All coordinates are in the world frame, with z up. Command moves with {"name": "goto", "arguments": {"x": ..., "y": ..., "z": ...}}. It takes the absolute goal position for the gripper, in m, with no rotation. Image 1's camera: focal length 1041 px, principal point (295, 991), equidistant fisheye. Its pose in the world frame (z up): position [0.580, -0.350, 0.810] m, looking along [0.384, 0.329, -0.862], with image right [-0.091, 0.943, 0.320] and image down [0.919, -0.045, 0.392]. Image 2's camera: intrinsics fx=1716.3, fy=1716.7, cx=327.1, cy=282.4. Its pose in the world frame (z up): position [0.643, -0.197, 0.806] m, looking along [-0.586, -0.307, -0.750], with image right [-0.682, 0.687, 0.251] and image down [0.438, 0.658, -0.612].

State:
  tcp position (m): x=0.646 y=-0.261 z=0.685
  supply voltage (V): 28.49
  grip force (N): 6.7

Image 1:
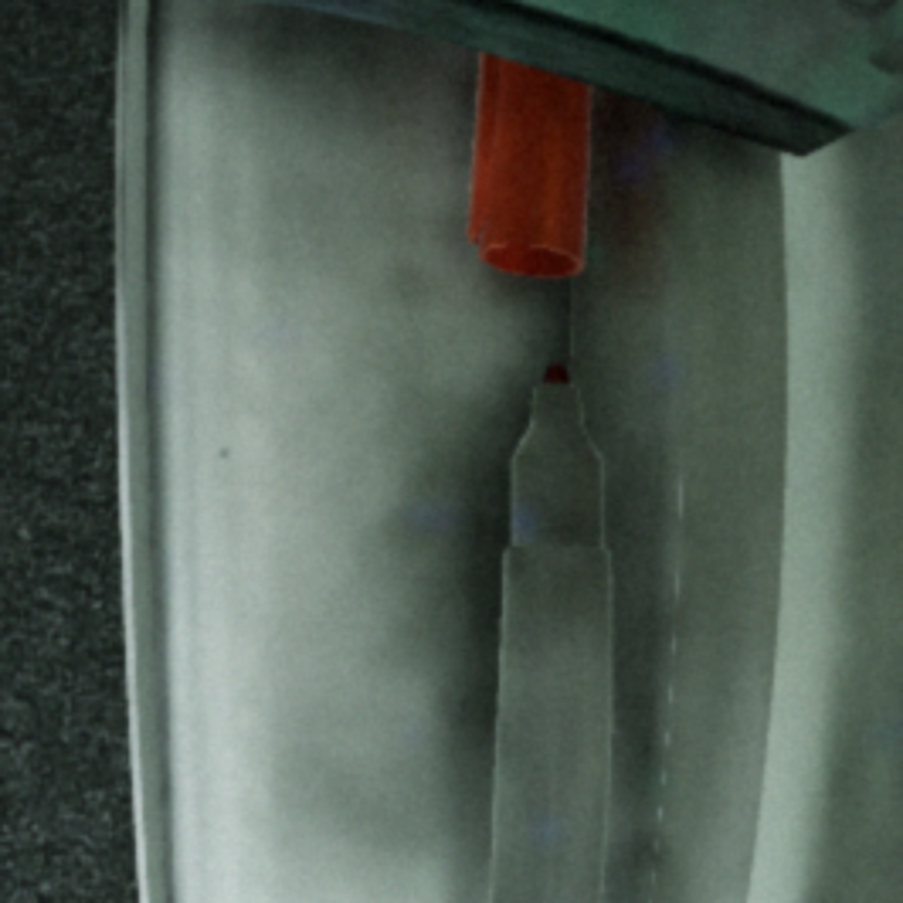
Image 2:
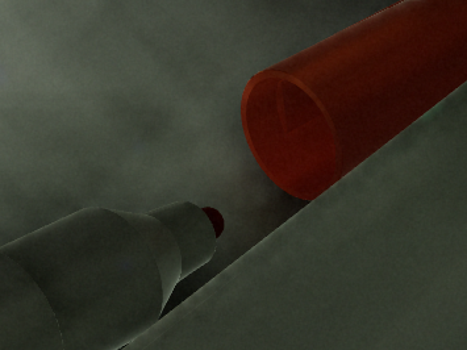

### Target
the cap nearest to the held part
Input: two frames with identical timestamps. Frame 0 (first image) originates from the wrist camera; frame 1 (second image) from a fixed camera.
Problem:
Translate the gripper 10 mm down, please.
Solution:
{"name": "goto", "arguments": {"x": 0.646, "y": -0.261, "z": 0.675}}

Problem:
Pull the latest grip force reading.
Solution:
6.7 N

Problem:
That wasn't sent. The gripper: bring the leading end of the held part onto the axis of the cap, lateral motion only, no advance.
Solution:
{"name": "goto", "arguments": {"x": 0.646, "y": -0.266, "z": 0.684}}
